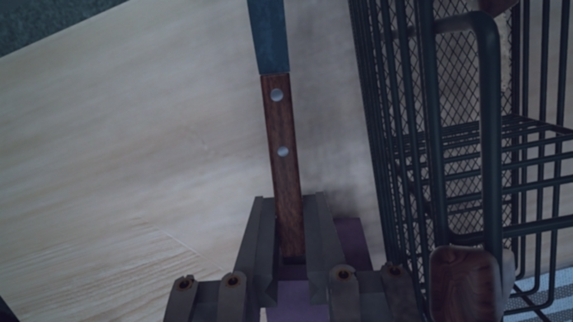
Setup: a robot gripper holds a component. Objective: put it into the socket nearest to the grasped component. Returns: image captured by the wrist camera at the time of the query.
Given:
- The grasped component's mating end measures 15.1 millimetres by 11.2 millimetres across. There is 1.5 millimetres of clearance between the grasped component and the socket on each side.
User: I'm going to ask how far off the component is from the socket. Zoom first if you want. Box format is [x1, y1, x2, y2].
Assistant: [240, 150, 380, 290]
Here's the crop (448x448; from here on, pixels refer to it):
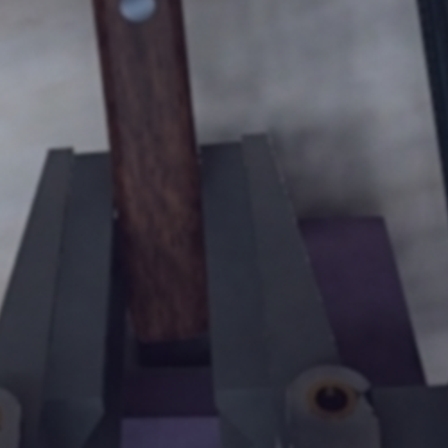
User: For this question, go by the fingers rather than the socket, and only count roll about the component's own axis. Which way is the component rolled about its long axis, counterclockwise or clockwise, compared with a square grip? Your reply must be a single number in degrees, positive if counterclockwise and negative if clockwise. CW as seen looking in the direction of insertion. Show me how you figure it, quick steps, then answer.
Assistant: Across its leading end, its midline runs from [134, 333] to [211, 325]
Square in the fingers, that would run from [135, 331] to [211, 326]
So it's rolled about 3° counterclockwise
=> 3
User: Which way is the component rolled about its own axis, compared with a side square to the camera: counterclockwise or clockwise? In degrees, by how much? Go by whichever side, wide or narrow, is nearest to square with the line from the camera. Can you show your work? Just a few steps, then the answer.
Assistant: Across its leading end, its midline runs from [134, 333] to [211, 325]
Square to the camera, that would run from [134, 333] to [211, 324]
So it's rolled about 1° clockwise
=> clockwise, 1°
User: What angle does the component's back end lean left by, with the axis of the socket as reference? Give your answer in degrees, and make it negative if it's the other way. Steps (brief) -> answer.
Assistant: Leading end at [173, 329]
50 mm back along its center line: [144, 69]
If it were straight, that would be at [147, 65]
The difference has a component of 3.1 px left
At about 6.2 px/mm, that's 3.1 / 6.2 = 0.5 mm
Its back end leans asin(0.5 / 50) = 1° that way, so its leading end points right
=> 1
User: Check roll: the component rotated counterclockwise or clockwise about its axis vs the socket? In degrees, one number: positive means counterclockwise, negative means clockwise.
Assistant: 7
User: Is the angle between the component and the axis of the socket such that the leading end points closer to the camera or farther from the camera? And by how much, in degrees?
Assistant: farther, 2°
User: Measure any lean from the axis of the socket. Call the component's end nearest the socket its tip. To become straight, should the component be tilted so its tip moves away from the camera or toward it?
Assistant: It should be tilted so its tip moves toward the camera.
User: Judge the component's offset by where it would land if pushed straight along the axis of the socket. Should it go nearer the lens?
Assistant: No
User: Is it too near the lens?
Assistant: Yes
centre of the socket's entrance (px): [181, 343]
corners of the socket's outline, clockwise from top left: [136, 321], [231, 319], [230, 366], [128, 368]
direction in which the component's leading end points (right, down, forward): [0.10, 0.94, 0.34]
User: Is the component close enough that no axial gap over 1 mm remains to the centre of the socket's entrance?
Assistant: no
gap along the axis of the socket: 6.0 mm
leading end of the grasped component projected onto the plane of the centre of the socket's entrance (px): [176, 357]
